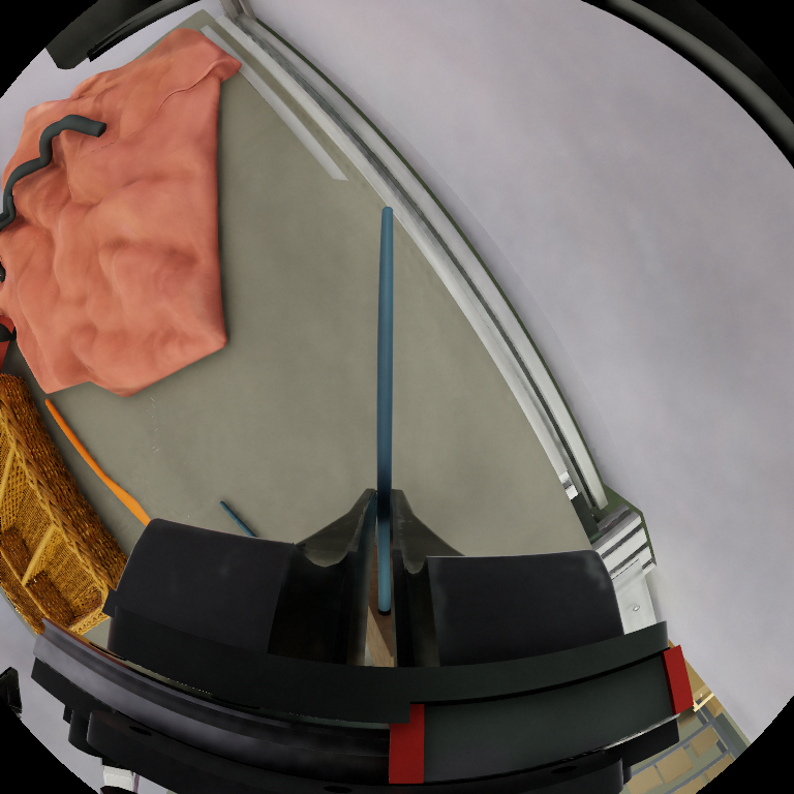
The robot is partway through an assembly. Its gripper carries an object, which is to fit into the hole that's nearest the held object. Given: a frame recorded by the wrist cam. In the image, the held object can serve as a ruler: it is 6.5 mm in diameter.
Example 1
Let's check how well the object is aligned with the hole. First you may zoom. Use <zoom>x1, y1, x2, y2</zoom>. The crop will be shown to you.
<zoom>340, 550, 450, 660</zoom>
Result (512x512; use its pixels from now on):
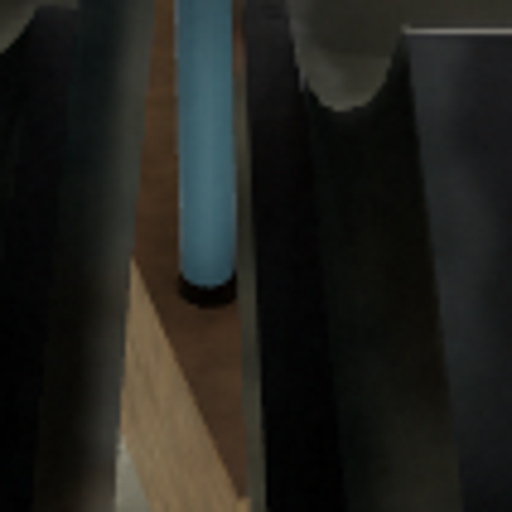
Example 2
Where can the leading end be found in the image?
[207, 270]
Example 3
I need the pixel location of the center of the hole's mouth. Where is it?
[209, 285]
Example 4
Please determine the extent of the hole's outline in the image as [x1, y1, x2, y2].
[175, 263, 242, 307]
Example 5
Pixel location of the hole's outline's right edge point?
[242, 285]
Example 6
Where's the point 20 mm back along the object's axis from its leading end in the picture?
[207, 177]
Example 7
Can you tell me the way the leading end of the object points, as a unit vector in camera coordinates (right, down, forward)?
[-0.02, 0.94, 0.35]
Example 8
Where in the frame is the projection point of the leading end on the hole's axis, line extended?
[209, 270]
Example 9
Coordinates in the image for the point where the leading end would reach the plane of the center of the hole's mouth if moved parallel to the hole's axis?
[207, 285]
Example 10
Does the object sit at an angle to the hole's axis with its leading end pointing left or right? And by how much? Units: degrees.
0.4° right
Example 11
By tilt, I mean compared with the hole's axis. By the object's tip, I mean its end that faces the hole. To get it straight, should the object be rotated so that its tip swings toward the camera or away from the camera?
Toward the camera
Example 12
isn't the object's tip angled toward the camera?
no
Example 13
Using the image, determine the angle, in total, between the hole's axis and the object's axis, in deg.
11.3
